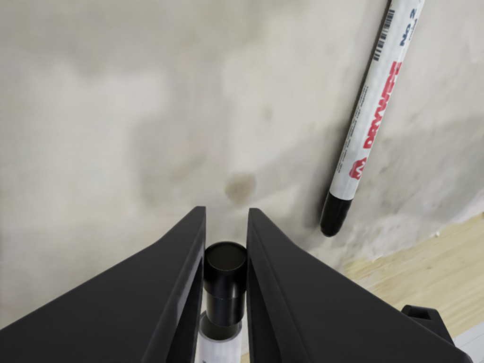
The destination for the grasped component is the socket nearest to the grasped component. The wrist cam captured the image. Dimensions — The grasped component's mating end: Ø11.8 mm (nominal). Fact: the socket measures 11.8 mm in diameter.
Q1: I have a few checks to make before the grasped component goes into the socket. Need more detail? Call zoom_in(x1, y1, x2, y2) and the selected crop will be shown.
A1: zoom_in(160, 190, 310, 340)
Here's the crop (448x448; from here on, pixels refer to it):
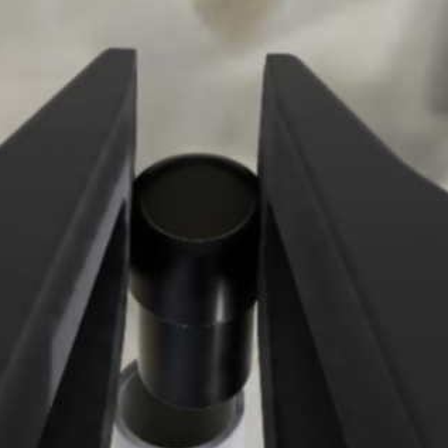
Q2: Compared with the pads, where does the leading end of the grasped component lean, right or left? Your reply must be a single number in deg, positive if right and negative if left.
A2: 1
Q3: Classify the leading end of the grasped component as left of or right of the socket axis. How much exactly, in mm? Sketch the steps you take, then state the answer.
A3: Leading end at (195, 364), socket at (177, 398)
Gap along the axis ≈ 3.0 mm
Pushed straight in, it lands at (194, 384)
Its miss has a component of 16.7 px right
Scale that way ≈ 9.62 px/mm
Offset = 16.7 / 9.62 = 1.7 mm
Final answer: right, 1.7 mm
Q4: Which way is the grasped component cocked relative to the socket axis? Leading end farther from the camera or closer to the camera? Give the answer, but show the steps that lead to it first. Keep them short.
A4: If it were straight, the grasped component would be seen about 41° from end-on
It's seen about 38° from end-on
Its tail end leans 41 - 38 = 3° closer to the camera, so its leading end points farther from the camera
Final answer: farther
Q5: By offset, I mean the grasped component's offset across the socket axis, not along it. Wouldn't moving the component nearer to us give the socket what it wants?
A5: Yes
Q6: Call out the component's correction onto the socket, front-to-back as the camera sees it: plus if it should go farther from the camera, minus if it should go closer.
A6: -1.9 mm
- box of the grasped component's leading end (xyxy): [138, 318, 252, 413]
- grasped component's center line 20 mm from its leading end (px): (197, 227)
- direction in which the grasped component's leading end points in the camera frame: [-0.03, 0.82, 0.57]
